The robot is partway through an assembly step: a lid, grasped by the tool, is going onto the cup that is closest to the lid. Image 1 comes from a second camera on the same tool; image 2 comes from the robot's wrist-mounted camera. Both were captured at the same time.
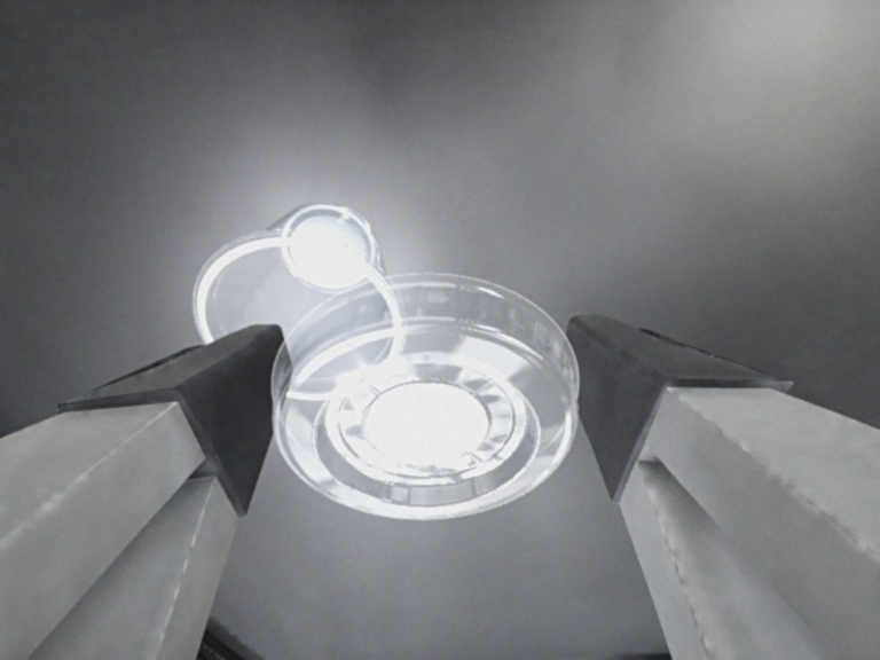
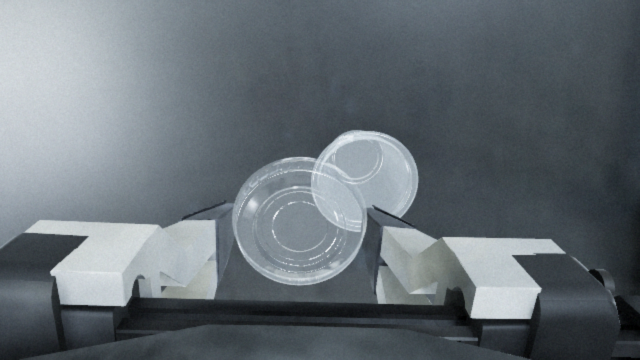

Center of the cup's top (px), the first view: (302, 329)
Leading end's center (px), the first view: (426, 403)
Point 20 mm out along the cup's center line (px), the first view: (278, 400)
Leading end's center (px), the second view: (300, 221)
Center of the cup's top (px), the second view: (365, 184)
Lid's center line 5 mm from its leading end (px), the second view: (300, 227)
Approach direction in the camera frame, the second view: [-0.03, -0.35, 0.94]
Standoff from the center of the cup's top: 26.4 mm
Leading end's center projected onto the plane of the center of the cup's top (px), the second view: (300, 192)
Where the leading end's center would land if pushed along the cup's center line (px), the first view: (425, 307)
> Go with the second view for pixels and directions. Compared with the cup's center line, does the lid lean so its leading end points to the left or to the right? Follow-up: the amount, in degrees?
0°
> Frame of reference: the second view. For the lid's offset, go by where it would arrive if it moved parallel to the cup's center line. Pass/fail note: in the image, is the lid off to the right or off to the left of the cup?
Off to the left
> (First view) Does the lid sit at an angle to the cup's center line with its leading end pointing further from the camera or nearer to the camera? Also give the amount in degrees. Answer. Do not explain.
0°
